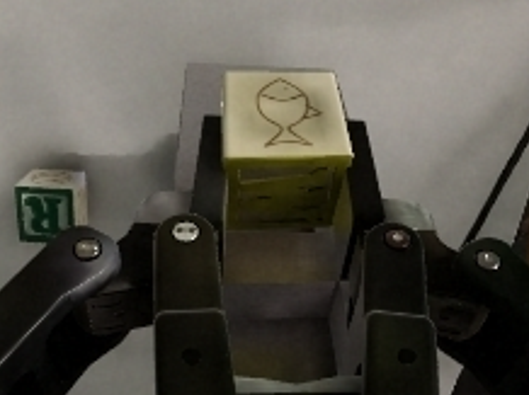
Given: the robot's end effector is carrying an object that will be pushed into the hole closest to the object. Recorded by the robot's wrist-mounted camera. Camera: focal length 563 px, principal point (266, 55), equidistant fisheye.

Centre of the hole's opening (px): (272, 193)
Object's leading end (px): (274, 185)
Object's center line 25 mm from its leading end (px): (283, 123)
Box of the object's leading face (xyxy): [221, 145, 334, 231]
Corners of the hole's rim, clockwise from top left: (220, 156), (316, 159), (331, 233), (219, 232)
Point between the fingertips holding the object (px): (282, 146)
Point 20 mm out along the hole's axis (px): (279, 143)
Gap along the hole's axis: 11.8 mm
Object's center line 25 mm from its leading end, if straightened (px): (285, 114)
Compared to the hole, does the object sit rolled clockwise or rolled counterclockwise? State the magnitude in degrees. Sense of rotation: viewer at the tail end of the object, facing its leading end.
Counterclockwise, 1°
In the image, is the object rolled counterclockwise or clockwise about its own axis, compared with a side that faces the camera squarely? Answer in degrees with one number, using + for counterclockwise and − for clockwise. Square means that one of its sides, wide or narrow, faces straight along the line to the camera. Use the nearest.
10
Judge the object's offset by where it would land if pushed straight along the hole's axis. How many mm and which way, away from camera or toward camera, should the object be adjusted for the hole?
8.8 mm away from the camera.
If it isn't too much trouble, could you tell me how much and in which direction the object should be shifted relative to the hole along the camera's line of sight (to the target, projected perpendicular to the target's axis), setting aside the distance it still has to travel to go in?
8.8 mm away from the camera
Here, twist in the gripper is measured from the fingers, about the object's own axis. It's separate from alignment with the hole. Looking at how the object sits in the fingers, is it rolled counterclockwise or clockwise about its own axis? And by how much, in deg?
Counterclockwise, 4°
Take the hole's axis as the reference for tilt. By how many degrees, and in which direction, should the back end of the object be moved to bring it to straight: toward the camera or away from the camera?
8°, away from the camera
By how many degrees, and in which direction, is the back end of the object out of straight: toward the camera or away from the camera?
8°, toward the camera
